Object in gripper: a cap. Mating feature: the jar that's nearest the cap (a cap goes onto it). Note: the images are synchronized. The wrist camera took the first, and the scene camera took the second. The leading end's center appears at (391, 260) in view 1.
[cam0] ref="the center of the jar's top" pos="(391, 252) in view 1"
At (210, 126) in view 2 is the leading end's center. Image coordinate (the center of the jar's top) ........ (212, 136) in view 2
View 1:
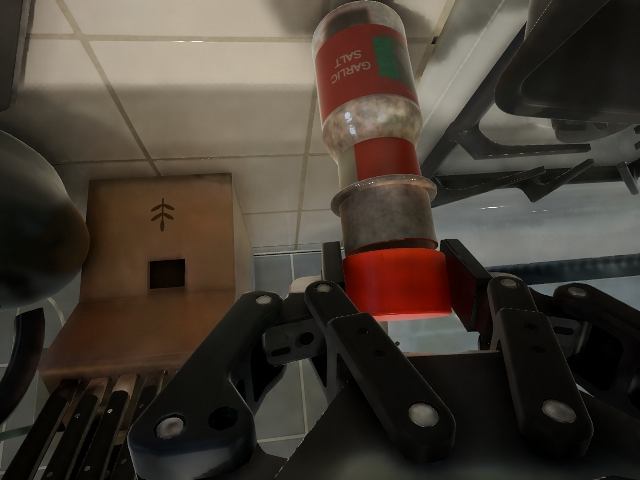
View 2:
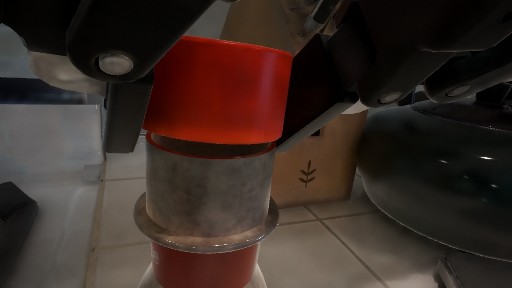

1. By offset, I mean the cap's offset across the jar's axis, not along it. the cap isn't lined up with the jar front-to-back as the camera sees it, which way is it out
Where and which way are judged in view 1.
back, away from the camera

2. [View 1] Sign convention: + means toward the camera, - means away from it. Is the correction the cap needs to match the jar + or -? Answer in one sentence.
The correction is +.

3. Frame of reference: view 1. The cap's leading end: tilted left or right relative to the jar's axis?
Right

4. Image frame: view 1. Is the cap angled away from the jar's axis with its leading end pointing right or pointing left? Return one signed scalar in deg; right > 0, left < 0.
+3.8

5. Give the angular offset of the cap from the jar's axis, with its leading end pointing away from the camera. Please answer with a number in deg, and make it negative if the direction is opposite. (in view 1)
-2.3

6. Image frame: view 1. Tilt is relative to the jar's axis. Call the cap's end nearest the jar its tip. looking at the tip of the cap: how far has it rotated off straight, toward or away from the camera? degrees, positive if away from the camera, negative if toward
-2.3°
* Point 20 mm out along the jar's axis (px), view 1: (399, 301)
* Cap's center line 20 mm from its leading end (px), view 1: (395, 309)
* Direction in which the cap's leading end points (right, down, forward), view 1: [-0.04, -0.97, 0.26]
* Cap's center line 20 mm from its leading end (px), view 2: (217, 57)
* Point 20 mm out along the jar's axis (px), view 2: (216, 67)
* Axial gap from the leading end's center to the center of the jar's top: 2.4 mm
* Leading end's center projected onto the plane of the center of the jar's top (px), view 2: (210, 134)
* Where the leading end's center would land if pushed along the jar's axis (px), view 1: (390, 254)

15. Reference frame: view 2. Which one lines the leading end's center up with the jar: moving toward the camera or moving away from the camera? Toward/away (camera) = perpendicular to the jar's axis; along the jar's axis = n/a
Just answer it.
Toward
